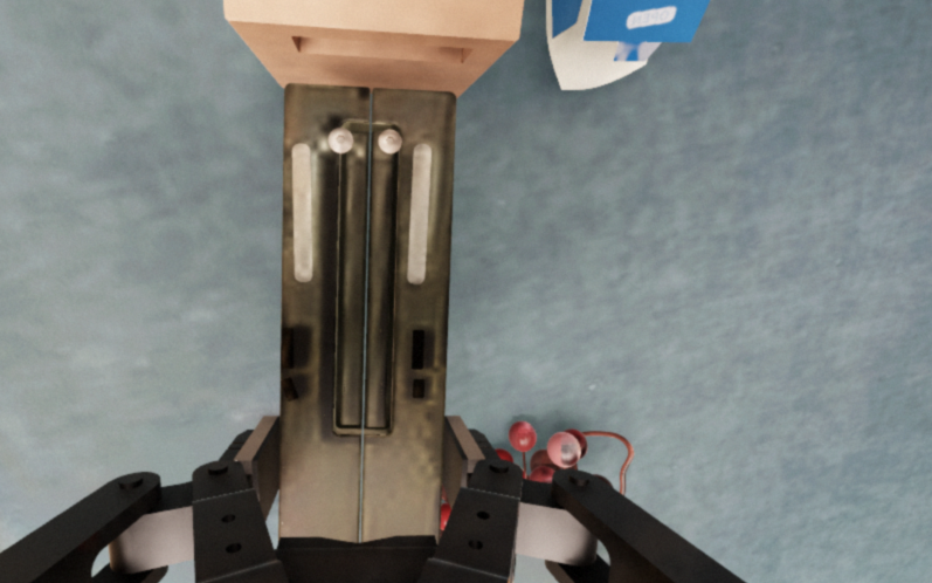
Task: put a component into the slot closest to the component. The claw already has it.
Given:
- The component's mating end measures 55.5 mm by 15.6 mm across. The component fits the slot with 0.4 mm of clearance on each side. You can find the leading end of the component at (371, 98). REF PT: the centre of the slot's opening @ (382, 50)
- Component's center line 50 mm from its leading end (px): (367, 248)
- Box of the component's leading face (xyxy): [283, 81, 457, 113]
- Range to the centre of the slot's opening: 16.5 cm
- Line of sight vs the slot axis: 75°
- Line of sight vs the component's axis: 64°
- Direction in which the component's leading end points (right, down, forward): [0.03, -1.00, -0.06]
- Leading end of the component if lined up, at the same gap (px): (380, 98)
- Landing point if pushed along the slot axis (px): (372, 50)
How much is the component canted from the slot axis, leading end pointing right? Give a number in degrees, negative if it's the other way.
0
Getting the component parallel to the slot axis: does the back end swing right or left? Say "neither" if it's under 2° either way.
neither
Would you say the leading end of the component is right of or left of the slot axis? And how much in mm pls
Left, 3.3 mm
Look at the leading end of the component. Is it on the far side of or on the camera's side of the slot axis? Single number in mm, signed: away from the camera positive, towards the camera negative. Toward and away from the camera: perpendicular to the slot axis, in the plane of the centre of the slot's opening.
0.4
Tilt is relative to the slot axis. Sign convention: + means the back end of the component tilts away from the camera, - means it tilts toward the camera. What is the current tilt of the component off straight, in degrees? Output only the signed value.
-16
